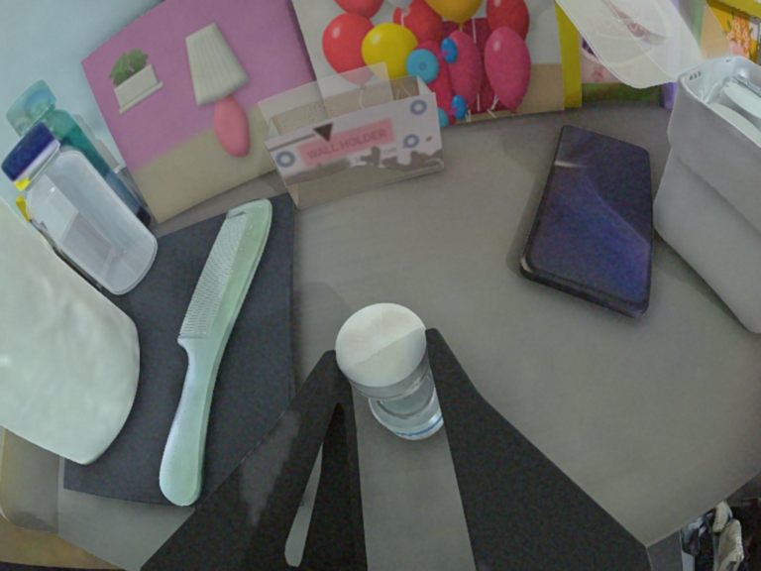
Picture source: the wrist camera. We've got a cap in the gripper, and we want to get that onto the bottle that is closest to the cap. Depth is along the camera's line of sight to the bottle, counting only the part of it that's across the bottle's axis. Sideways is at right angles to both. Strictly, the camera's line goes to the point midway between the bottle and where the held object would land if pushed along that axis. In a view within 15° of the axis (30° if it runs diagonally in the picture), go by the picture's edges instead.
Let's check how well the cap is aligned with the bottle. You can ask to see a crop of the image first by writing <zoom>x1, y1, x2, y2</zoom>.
<zoom>290, 280, 460, 450</zoom>
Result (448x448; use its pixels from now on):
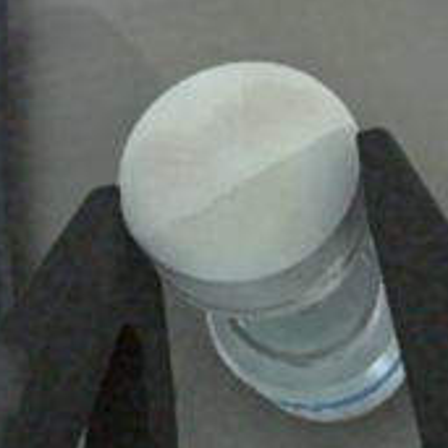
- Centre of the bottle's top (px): (299, 283)
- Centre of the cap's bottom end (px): (258, 208)
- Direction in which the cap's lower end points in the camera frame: [0.22, 0.58, 0.79]
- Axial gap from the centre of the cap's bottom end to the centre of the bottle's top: 14 mm
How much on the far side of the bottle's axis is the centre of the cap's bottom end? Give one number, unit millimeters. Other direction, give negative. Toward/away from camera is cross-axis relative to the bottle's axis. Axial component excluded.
6
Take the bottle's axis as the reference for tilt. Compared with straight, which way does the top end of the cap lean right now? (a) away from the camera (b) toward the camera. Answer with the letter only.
a
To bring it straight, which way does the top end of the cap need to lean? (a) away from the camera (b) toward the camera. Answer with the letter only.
b
